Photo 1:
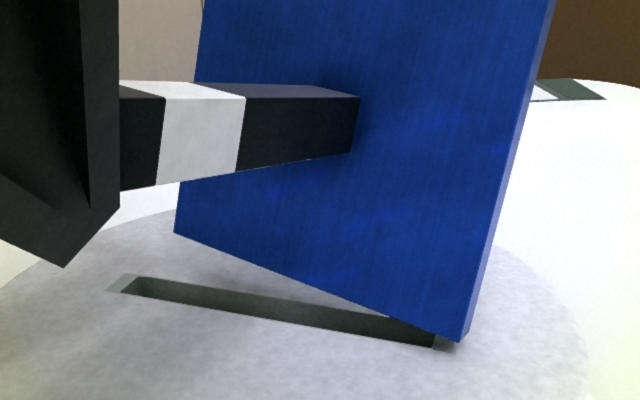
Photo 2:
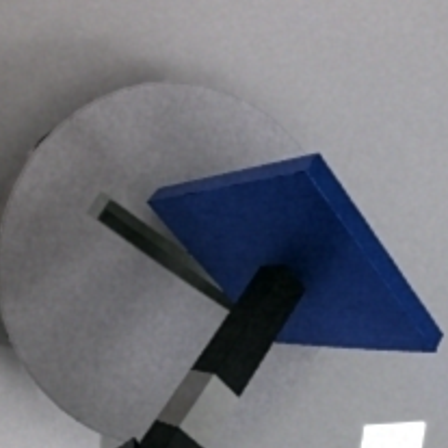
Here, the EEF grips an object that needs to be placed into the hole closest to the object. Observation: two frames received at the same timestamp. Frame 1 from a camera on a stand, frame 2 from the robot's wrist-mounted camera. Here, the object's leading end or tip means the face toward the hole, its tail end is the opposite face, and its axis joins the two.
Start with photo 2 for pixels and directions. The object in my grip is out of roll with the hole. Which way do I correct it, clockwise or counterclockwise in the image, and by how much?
Counterclockwise, by 11°.
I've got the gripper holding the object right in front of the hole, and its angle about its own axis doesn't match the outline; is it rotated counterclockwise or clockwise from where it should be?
It's rotated 11° clockwise from where it should be.
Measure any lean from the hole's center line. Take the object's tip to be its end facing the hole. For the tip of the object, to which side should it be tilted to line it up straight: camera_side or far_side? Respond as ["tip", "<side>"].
["tip", "far_side"]
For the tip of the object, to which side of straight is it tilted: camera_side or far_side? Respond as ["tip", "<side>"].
["tip", "camera_side"]
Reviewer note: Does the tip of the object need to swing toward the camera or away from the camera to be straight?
The tip needs to swing 12° away from the camera.
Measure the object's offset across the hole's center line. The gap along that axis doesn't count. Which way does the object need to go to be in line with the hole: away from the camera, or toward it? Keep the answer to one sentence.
It needs to go toward the camera.
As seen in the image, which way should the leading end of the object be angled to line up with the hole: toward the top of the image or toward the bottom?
top
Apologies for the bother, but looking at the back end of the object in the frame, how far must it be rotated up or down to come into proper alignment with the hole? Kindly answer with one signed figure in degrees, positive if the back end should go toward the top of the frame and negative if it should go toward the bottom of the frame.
-7°
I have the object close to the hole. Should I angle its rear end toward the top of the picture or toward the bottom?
Bottom
